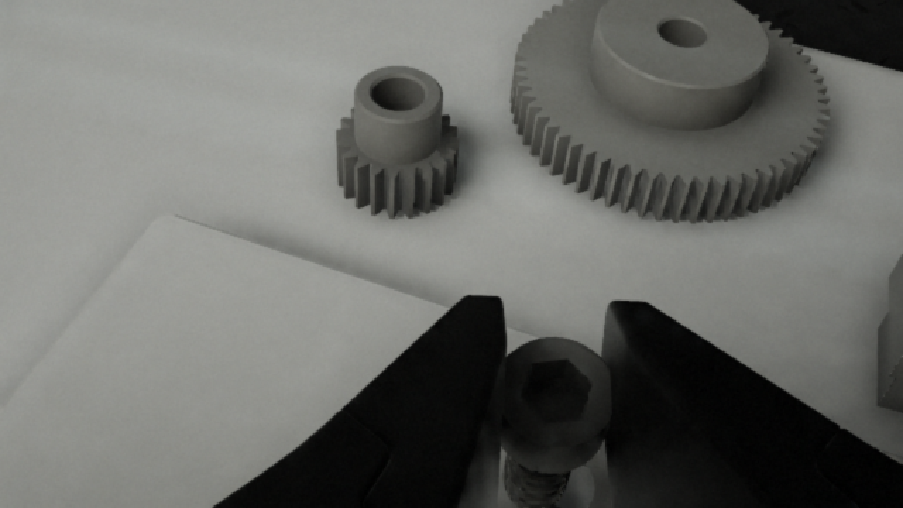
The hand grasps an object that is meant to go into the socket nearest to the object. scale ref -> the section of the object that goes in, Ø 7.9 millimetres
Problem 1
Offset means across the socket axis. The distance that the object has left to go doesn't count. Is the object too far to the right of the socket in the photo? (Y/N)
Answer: N

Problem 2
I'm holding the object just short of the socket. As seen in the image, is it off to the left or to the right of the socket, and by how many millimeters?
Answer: To the left, 3 mm

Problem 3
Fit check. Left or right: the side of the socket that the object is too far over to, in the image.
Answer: Left

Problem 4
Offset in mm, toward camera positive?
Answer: 5 mm

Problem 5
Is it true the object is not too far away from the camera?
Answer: Yes

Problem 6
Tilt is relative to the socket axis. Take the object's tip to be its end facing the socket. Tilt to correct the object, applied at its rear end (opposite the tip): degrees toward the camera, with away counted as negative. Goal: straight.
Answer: -11°

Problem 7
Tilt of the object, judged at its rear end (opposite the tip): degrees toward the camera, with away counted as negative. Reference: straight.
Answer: 11°

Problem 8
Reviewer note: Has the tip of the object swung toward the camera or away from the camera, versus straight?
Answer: The tip has swung 11° away from the camera.
